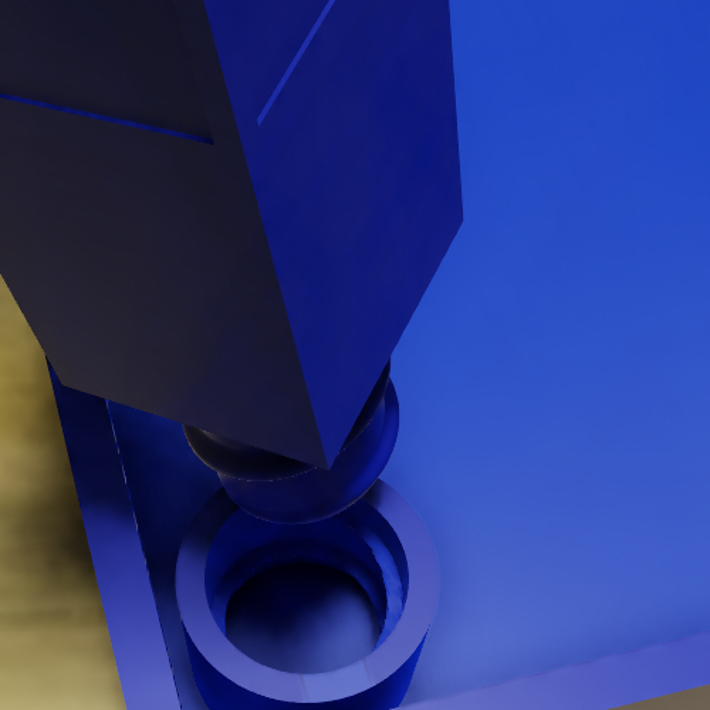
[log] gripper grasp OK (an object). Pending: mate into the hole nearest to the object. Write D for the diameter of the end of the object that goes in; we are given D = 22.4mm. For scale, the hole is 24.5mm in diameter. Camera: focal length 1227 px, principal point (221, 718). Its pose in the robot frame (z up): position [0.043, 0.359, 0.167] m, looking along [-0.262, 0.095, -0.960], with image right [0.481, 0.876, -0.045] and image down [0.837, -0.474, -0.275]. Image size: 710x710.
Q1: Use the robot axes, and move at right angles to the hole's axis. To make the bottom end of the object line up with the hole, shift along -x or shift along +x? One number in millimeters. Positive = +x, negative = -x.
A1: +10.2
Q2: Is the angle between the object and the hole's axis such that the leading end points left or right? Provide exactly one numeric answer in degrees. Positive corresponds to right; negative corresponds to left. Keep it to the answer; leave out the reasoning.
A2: +11
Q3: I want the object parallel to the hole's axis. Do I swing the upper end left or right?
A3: right
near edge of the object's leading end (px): (297, 529)
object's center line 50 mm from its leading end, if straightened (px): (316, 132)
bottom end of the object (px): (303, 451)
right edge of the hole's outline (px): (409, 581)
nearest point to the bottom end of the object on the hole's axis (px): (308, 543)
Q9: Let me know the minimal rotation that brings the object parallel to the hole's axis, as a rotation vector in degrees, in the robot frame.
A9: [-6, 10, 0]
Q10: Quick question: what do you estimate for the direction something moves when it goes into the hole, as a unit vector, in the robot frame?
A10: [0.00, 0.00, -1.00]
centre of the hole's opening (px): (306, 577)
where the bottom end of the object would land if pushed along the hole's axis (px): (301, 490)
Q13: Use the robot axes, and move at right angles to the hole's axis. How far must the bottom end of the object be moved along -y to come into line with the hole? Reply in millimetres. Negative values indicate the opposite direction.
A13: +5.2
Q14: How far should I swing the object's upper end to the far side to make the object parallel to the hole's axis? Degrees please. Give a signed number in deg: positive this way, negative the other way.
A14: -6
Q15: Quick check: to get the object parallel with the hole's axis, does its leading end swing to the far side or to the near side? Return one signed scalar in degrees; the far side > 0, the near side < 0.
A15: +6
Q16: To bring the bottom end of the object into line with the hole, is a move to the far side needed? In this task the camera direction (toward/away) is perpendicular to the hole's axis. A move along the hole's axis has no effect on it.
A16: no
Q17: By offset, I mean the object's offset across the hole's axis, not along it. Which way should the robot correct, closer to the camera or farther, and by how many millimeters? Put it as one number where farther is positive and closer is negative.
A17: -11.4 mm
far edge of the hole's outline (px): (310, 483)
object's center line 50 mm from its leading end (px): (197, 90)
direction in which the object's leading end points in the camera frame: [0.23, 0.37, 0.90]
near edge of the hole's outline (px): (301, 674)
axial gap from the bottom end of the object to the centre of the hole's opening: 9.7 mm
